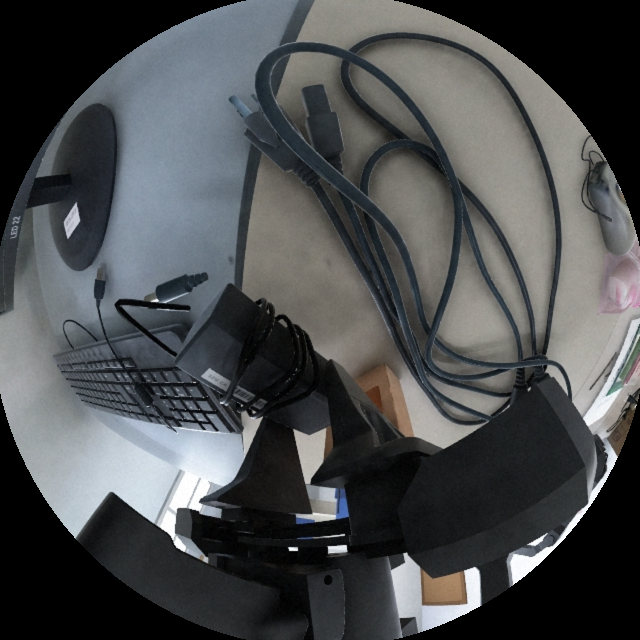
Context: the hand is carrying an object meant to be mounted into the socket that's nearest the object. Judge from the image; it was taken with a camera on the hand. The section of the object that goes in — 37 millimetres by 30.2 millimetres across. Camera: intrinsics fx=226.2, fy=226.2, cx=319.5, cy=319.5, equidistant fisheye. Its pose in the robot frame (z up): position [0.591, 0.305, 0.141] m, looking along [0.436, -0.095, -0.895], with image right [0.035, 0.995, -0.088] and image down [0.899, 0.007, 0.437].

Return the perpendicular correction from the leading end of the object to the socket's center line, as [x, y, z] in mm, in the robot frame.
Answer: [-3.7, 4.5, -5.8]
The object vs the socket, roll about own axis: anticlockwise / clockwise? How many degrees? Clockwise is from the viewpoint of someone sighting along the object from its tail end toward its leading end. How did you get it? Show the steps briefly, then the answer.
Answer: Across its leading end, its midline runs from [307, 417] to [352, 392]
Matched to the socket, that would run from [307, 416] to [352, 393]
So it's rolled about 2° anticlockwise
Answer: 2 deg anticlockwise
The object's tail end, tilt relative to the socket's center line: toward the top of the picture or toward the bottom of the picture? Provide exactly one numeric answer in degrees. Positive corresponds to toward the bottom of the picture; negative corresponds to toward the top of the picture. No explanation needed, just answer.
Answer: +7
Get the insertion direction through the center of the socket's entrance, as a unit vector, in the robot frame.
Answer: [0.77, 0.64, 0.00]
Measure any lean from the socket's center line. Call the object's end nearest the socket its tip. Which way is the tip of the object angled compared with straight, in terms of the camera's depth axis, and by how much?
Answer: Away from the camera, 12°
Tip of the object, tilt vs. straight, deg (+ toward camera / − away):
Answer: -12°
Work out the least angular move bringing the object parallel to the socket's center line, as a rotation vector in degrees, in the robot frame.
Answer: [9, -11, 1]
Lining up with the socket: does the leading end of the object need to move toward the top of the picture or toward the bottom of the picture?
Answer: Up
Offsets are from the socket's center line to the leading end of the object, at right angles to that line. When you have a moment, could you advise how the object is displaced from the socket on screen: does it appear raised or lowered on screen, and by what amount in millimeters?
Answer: Lowered, 8.1 mm
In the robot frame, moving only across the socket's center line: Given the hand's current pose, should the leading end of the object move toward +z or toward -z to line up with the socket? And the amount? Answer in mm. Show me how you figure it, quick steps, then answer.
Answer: Move toward the bottom of the picture ≈ -8.1 mm, along [0.52, -0.63, 0.58]
Move further from the camera ≈ 1.4 mm, along [0.37, -0.44, -0.82]
z: -8.1 × 0.58 + 1.4 × -0.82 = -5.8 mm
Answer: 5.8 mm -z
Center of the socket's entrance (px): [357, 413]
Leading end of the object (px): [329, 406]
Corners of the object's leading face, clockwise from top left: [306, 399], [348, 374], [357, 413], [309, 436]
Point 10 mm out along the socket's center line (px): [348, 406]
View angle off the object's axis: 46 deg
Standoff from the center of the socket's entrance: 22.7 mm
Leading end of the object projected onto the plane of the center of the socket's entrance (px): [350, 423]
